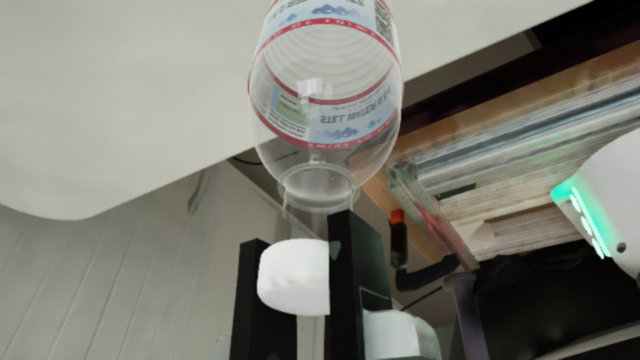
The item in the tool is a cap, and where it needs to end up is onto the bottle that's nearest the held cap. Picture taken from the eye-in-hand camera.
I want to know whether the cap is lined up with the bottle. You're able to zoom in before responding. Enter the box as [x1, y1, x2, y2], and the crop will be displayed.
[220, 170, 390, 340]
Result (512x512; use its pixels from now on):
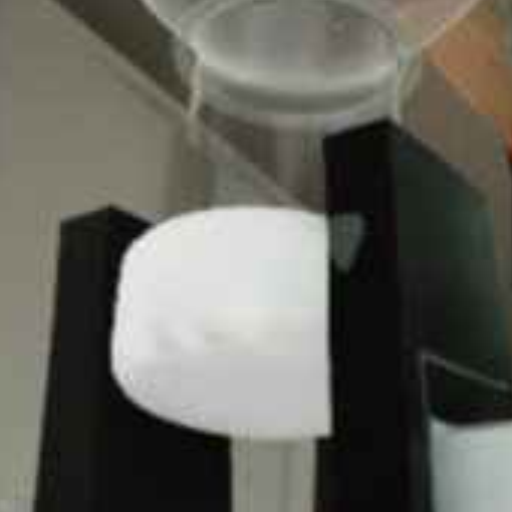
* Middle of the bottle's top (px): (294, 139)
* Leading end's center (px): (267, 277)
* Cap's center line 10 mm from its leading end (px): (259, 375)
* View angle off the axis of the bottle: 58°
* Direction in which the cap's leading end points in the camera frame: [0.05, -0.77, 0.63]
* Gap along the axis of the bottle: 15.1 mm
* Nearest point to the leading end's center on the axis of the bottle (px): (287, 270)
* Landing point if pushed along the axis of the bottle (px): (275, 147)
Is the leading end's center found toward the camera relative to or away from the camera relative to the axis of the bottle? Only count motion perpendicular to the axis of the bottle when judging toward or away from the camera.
Away
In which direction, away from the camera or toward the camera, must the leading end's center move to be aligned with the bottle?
Toward
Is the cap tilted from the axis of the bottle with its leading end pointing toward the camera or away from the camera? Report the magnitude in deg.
1° away
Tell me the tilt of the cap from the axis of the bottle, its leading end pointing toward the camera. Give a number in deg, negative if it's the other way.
-1
